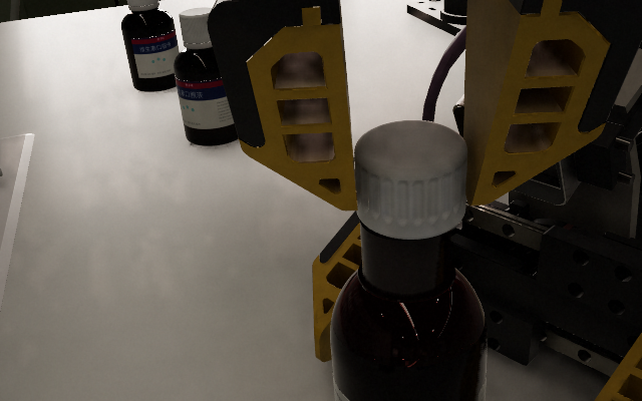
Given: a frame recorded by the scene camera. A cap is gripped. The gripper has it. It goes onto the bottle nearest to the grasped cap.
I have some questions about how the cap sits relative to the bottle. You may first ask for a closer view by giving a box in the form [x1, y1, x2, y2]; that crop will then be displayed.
[310, 120, 480, 290]
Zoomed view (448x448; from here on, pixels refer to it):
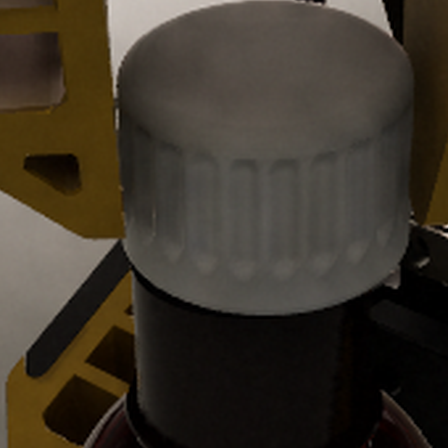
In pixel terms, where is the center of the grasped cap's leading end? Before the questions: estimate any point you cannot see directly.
x=264, y=229
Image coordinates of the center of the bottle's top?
x=249, y=255
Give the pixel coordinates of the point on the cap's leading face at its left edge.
x=121, y=230
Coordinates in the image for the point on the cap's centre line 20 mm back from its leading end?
x=263, y=61
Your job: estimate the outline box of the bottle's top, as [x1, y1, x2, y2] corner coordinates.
[130, 197, 371, 319]
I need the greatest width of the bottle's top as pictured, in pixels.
241 px
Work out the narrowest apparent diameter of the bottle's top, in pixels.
121 px
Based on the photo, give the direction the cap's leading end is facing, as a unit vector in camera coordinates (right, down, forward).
[0.07, 0.83, 0.56]
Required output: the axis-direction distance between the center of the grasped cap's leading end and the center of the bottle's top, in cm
0.48 cm
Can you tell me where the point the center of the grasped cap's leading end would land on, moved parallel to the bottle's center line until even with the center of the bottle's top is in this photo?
x=264, y=269
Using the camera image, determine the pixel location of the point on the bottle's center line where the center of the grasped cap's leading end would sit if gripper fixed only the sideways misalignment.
x=248, y=215
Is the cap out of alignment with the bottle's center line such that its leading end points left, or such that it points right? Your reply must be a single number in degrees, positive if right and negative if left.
-1
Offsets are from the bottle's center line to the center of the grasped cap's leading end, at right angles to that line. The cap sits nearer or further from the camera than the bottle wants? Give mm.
Nearer, 3.1 mm.
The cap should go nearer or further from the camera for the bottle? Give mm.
Further, 3.1 mm.
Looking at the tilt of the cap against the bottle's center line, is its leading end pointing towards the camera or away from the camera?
Away
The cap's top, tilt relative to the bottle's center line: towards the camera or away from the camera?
Towards
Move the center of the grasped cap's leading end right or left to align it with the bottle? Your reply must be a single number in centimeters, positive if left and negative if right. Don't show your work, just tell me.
0.16
